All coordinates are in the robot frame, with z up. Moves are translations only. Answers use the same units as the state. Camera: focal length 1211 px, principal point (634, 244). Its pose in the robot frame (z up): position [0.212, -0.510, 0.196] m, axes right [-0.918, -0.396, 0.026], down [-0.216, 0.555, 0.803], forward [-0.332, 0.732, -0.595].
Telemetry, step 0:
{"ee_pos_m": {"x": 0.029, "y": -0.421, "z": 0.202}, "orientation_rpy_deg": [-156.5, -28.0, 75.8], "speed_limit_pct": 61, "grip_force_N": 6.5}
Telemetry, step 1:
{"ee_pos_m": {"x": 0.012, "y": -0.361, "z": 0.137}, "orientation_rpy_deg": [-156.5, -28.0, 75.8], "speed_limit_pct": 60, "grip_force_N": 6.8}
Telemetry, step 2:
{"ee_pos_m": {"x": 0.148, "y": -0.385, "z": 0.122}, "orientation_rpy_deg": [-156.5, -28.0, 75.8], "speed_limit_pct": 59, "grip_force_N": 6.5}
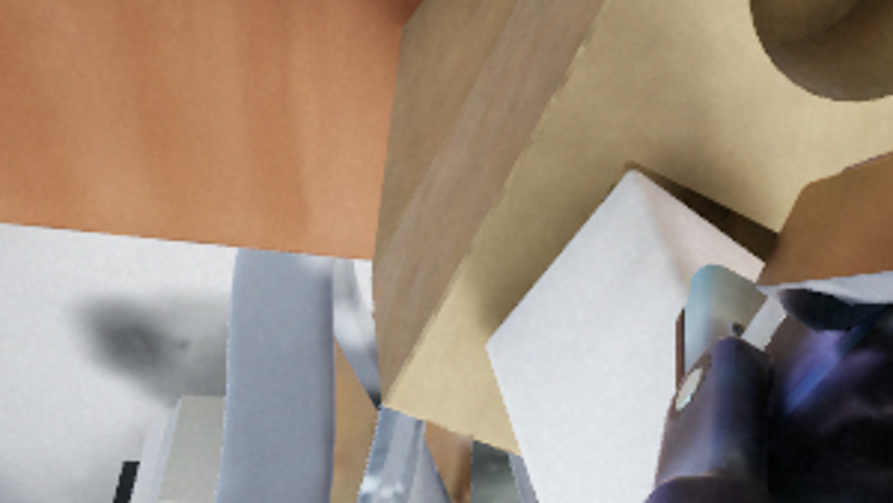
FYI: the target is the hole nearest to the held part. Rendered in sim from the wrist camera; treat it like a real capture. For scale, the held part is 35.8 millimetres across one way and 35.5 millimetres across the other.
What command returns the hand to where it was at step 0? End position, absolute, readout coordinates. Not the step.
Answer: {"x": 0.029, "y": -0.421, "z": 0.202}

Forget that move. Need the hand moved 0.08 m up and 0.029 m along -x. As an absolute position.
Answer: {"x": 0.119, "y": -0.385, "z": 0.202}

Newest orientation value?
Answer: [-156.5, -28.0, 75.8]
